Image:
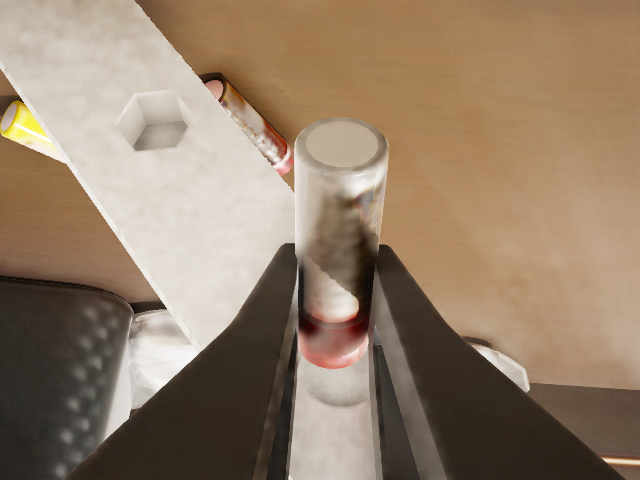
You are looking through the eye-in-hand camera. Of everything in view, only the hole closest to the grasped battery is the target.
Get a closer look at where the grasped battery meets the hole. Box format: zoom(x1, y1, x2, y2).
zoom(150, 170, 460, 480)
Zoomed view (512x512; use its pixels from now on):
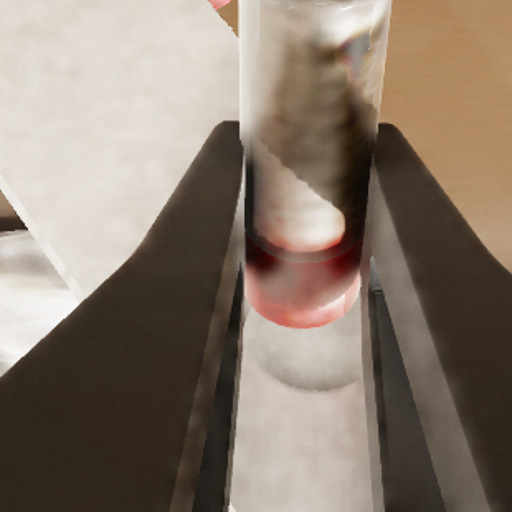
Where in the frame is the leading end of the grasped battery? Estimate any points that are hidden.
(300, 287)
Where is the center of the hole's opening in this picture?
(315, 314)
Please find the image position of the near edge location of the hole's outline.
(313, 392)
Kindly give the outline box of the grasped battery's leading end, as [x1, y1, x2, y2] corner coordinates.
[243, 241, 358, 335]
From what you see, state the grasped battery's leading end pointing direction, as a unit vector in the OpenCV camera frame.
[-0.02, 0.69, 0.72]
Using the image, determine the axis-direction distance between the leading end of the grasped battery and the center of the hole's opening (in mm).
6
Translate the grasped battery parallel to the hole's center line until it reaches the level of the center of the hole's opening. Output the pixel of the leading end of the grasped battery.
(300, 300)
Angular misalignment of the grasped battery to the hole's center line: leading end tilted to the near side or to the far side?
Near side
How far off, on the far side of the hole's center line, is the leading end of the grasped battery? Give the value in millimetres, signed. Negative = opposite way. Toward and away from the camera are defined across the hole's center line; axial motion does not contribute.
+2
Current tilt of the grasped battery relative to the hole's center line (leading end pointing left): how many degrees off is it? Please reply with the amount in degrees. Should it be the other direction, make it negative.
+0.9
